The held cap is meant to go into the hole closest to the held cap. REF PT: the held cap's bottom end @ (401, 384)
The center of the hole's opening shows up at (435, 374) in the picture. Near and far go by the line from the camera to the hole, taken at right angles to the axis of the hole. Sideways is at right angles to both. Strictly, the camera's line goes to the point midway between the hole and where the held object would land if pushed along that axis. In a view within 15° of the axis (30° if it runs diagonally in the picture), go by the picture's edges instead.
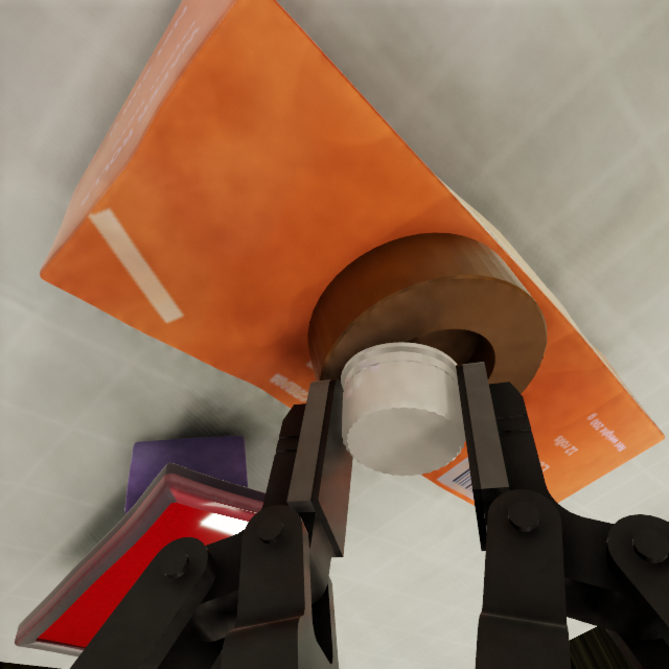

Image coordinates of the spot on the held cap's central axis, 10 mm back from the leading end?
(401, 413)

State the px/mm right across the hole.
3.7

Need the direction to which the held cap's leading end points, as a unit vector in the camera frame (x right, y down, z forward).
[0.08, -0.65, 0.75]

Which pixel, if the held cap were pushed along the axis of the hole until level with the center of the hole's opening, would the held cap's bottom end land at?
(396, 371)

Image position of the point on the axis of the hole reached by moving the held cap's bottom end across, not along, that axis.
(441, 387)

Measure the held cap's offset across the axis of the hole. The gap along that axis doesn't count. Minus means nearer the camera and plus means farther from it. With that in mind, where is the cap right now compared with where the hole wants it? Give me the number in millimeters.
-7 mm

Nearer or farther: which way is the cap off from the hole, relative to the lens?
Nearer

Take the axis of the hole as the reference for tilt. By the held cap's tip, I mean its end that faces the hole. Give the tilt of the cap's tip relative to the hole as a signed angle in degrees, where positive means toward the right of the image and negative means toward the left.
+15°
